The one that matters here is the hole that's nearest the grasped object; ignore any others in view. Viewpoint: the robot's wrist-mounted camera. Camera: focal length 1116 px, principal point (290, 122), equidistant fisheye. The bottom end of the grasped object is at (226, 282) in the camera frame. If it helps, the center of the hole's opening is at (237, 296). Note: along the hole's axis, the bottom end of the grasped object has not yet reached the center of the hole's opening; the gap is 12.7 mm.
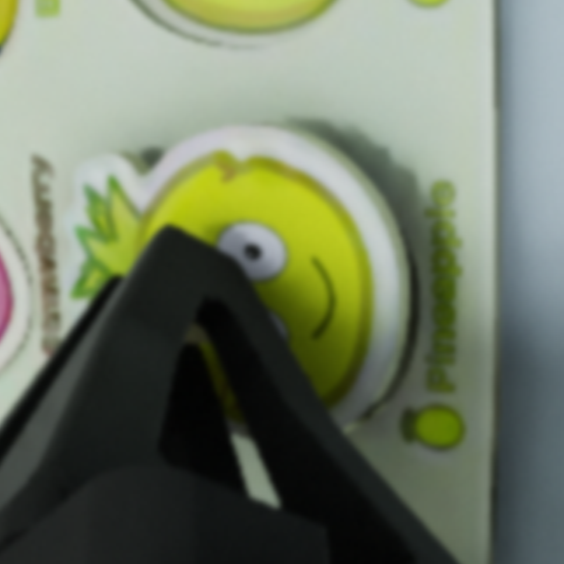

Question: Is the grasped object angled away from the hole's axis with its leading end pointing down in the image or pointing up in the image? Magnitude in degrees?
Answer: down, 2 degrees

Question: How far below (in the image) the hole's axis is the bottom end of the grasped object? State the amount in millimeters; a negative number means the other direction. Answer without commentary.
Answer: -6.5
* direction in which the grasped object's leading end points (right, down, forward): [0.49, -0.10, 0.87]
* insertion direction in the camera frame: [0.36, -0.13, 0.93]
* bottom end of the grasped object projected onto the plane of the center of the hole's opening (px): (256, 262)
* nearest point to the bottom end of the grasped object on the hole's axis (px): (206, 317)
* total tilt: 8 degrees
